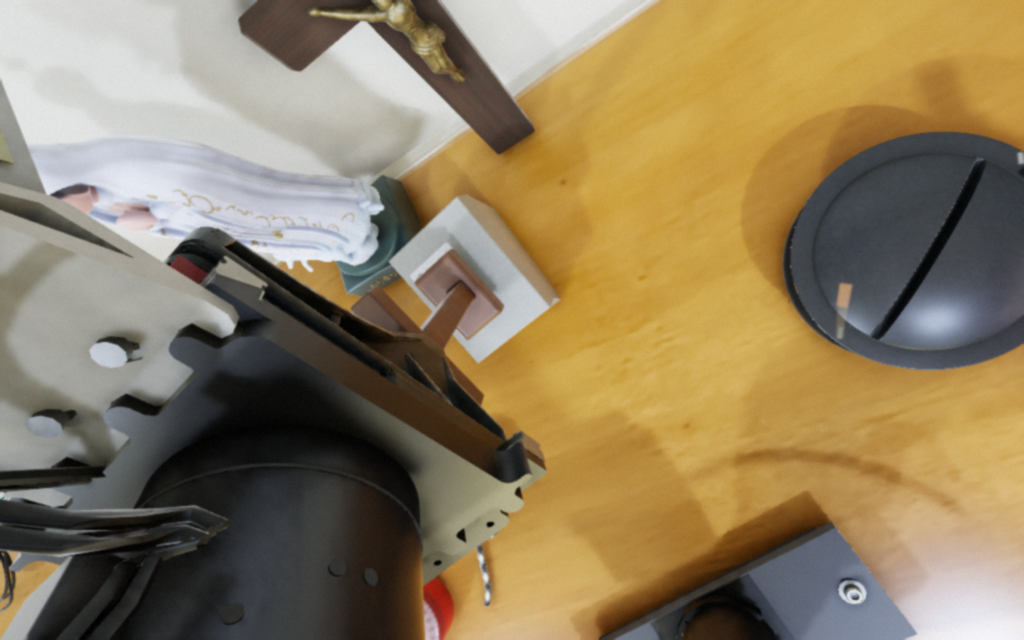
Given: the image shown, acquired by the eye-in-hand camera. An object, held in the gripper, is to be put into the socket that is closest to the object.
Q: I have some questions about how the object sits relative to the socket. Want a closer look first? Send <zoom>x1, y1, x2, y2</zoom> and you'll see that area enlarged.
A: <zoom>360, 210, 570, 420</zoom>
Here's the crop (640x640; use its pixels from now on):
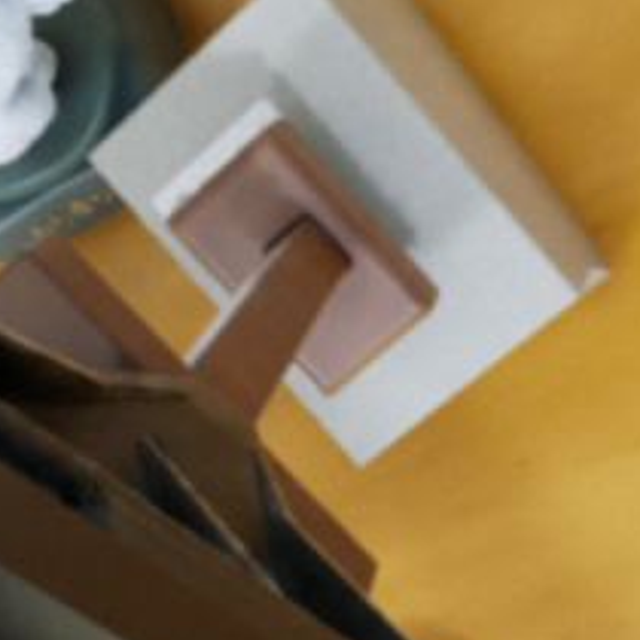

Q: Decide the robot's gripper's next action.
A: Swing the object's rear end 5 degrees left, pivoting on its leading end. Move the object 12 mm left and 6 mm down in the image. Then push it straight in.
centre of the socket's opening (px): [292, 249]
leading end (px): [310, 251]
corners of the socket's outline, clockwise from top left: [167, 207], [267, 116], [419, 292], [316, 376]
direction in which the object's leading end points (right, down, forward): [0.09, -0.29, 0.95]
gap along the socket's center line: 26 mm
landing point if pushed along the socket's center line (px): [339, 225]
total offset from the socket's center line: 14 mm
